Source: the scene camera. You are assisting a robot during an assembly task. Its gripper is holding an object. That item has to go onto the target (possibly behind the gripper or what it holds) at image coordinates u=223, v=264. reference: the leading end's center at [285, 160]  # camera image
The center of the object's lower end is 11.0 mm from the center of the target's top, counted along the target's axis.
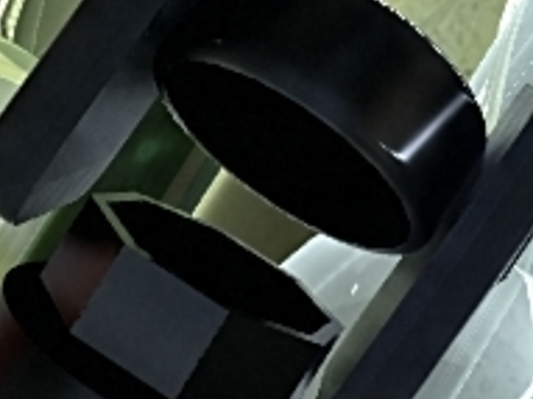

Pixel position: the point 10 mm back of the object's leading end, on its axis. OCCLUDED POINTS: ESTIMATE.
[341, 85]
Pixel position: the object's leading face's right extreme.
[420, 255]
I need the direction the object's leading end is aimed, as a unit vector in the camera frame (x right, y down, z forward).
[-0.48, 0.74, -0.47]
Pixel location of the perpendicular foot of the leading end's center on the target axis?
[285, 165]
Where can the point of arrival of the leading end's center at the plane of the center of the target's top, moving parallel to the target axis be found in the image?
[225, 256]
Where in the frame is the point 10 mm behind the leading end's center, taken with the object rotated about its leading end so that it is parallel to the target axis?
[339, 74]
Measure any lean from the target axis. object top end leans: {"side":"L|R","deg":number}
{"side":"R","deg":4}
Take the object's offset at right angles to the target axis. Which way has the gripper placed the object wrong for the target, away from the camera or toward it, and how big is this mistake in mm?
Away from the camera, 3 mm.
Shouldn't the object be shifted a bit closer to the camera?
Yes
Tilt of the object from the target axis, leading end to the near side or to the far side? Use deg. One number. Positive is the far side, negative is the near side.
-26
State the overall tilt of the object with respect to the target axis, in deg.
26°
